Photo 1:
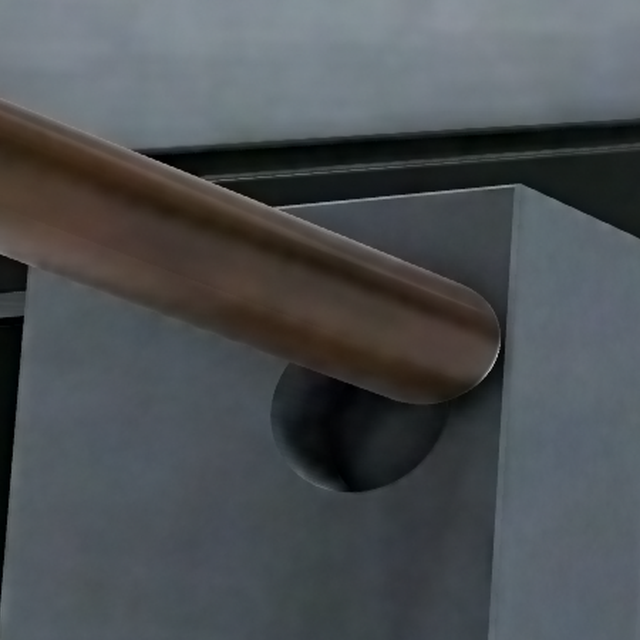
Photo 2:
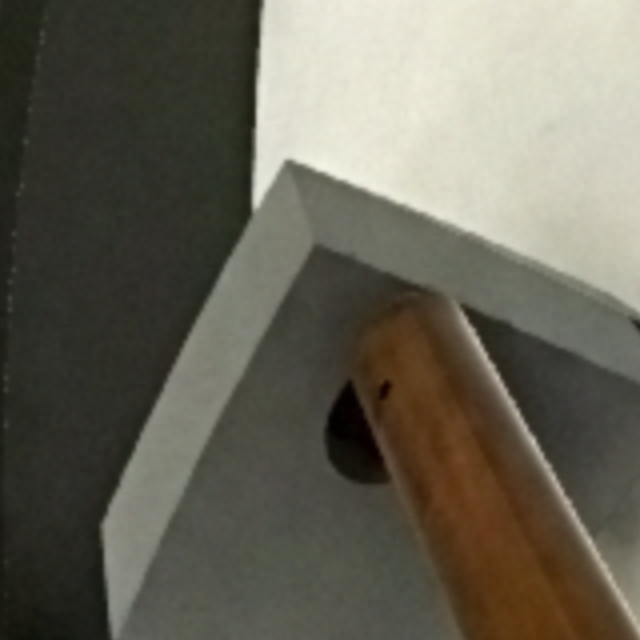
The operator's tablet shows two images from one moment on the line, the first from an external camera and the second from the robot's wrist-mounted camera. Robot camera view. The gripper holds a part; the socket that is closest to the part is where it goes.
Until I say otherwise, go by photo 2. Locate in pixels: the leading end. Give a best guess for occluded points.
[403, 341]
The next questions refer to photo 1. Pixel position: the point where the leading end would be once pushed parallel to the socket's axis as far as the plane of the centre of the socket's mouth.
[446, 349]
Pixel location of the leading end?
[439, 346]
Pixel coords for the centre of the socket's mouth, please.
[358, 407]
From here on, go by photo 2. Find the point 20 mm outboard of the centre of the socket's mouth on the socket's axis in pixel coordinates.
[432, 504]
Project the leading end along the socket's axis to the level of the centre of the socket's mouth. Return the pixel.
[401, 336]
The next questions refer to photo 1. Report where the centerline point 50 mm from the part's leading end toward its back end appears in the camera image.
[151, 237]
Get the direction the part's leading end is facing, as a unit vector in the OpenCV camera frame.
[0.55, 0.20, 0.81]
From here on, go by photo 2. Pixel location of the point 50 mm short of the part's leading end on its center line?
[528, 591]
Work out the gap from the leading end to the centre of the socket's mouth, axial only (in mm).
1.4 mm
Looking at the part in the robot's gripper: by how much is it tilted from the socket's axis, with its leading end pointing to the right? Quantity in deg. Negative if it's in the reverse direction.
-1
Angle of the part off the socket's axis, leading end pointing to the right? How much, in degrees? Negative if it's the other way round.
-1
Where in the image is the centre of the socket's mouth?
[396, 416]
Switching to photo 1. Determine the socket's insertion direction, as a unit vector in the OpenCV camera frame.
[0.56, 0.21, 0.80]
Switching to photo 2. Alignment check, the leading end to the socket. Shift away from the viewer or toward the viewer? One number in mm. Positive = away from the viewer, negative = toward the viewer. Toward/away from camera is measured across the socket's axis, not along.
+10.6
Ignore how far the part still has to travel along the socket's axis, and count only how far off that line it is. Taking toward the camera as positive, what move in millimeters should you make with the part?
-10.6 mm
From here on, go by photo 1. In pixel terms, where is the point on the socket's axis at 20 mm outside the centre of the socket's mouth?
[246, 367]
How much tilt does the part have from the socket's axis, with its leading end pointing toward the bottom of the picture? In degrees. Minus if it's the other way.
0
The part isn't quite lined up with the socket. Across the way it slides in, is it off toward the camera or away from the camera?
toward
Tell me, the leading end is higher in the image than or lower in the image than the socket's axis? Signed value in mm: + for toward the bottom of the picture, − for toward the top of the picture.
-8.5
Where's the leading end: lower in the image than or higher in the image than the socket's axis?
Higher
